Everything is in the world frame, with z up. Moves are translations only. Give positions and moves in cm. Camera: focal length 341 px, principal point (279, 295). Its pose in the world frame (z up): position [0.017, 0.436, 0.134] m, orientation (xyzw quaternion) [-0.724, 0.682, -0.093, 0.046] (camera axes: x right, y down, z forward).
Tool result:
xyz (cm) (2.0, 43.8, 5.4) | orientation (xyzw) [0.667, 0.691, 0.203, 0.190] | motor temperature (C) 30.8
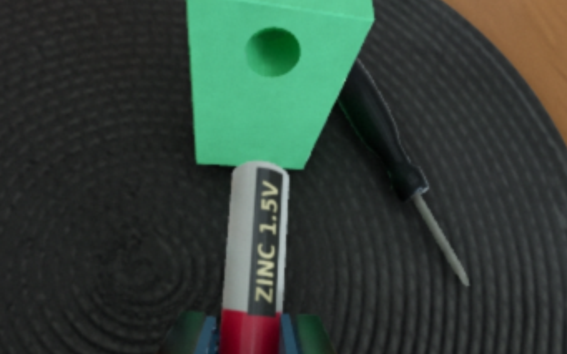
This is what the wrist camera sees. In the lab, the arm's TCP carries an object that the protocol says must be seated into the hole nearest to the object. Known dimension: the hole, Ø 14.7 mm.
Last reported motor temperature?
30.8 C
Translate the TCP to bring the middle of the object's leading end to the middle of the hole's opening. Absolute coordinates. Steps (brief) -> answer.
Now at (2.0, 43.8, 5.4)
Move by (3.3, -0.1, 0.2)
x: 2.0 + 3.3 = 5.3
y: 43.8 - 0.1 = 43.7
z: 5.4 + 0.2 = 5.6
Answer: (5.3, 43.7, 5.6)
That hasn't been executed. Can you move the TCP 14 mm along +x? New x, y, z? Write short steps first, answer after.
Now at (2.0, 43.8, 5.4)
Move by (1.4, 0.0, 0.0)
x: 2.0 + 1.4 = 3.4
y: 43.8 + 0.0 = 43.8
z: 5.4 + 0.0 = 5.4
Answer: (3.4, 43.8, 5.4)
